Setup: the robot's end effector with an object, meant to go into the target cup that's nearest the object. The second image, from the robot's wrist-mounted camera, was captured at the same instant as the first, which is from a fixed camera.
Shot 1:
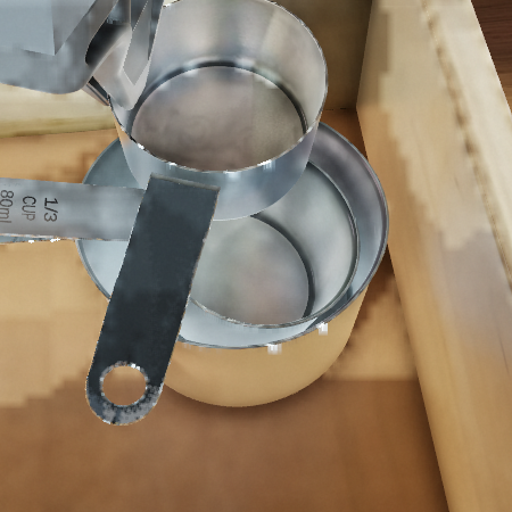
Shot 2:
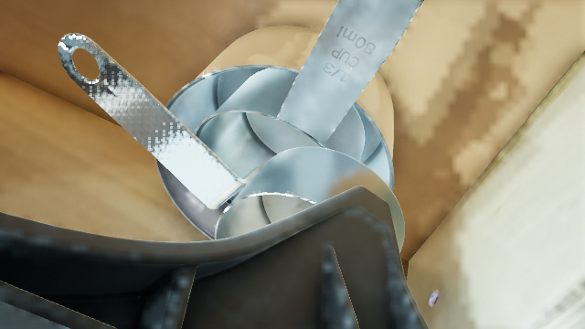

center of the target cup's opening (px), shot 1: (228, 212)
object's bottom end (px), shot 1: (217, 141)
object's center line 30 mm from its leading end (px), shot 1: (220, 77)
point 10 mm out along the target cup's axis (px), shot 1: (228, 190)
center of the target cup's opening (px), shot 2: (271, 177)
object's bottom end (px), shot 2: (327, 210)
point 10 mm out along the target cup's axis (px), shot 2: (263, 195)
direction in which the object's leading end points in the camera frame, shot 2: [0.38, -0.55, 0.74]
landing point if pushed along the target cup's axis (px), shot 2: (330, 201)
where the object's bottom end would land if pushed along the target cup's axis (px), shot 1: (217, 151)
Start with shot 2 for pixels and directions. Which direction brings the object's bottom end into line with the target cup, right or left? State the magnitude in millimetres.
left, 21.7 mm
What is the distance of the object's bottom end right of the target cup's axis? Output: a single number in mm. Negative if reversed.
+21.7
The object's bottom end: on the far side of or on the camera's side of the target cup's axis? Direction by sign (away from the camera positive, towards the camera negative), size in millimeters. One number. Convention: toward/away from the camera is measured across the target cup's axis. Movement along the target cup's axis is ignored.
+0.9
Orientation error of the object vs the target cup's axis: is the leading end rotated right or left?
right
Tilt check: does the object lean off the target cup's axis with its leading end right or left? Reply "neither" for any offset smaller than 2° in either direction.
right
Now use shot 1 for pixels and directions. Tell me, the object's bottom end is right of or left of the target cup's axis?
left
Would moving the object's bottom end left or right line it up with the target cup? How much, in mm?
right, 3.0 mm
